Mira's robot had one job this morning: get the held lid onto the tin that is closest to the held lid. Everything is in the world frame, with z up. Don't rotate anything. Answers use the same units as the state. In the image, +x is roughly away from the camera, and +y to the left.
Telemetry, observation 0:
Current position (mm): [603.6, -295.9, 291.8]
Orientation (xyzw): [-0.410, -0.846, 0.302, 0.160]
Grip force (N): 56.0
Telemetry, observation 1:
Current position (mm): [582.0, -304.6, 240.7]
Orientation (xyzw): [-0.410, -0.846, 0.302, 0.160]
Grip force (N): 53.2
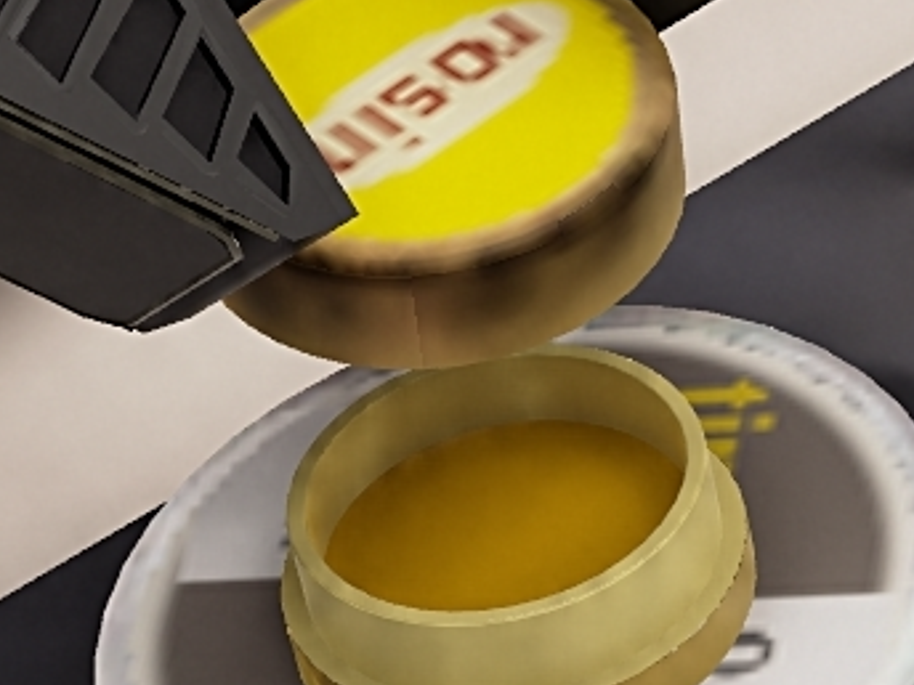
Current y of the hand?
-304.6
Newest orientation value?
[-0.410, -0.846, 0.302, 0.160]
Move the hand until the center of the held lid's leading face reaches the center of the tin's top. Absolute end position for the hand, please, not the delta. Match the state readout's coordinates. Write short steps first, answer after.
Now at [582.0, -304.6, 240.7]
Move by [-0.6, 0.5, -22.0]
x: 582.0 - 0.6 = 581.4
y: -304.6 + 0.5 = -304.1
z: 240.7 - 22.0 = 218.7
Answer: [581.4, -304.1, 218.7]
